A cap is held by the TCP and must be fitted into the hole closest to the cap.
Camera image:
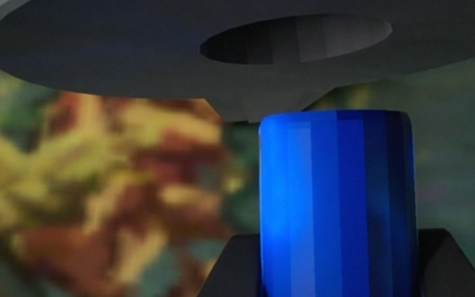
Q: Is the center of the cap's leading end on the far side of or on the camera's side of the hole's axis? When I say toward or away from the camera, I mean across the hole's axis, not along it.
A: Far side
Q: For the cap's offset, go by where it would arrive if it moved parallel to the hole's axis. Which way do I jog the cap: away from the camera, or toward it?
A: toward
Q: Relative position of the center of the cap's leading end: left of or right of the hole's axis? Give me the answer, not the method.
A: Right
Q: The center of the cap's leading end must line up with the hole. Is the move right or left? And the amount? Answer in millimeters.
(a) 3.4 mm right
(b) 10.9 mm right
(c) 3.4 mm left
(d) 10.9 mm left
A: c
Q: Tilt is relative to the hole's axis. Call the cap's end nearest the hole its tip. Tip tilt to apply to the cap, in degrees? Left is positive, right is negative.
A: +5°
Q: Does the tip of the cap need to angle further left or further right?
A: Further left
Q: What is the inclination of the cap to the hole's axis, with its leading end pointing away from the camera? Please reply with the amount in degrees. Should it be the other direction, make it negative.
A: -3
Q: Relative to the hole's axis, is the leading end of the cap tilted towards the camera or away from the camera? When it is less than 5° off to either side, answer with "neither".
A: neither
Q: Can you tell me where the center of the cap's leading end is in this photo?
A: [335, 116]
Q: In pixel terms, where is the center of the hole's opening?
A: [296, 41]
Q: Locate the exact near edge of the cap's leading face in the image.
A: [335, 109]
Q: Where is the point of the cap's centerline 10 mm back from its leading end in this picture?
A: [338, 205]
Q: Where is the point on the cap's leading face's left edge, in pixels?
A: [258, 119]
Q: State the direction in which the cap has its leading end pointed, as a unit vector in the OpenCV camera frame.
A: [-0.03, -0.99, 0.13]
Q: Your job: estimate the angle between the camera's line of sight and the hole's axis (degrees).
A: 76
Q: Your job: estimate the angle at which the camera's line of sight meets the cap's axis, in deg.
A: 85
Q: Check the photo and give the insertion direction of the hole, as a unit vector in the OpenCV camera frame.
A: [-0.12, -0.98, 0.18]
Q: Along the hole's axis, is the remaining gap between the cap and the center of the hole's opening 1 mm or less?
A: No
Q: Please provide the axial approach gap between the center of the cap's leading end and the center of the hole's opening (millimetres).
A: 8.7
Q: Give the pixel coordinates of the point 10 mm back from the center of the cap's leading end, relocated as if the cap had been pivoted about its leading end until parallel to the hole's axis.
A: [346, 204]
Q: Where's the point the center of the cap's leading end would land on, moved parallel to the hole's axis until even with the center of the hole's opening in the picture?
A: [326, 42]
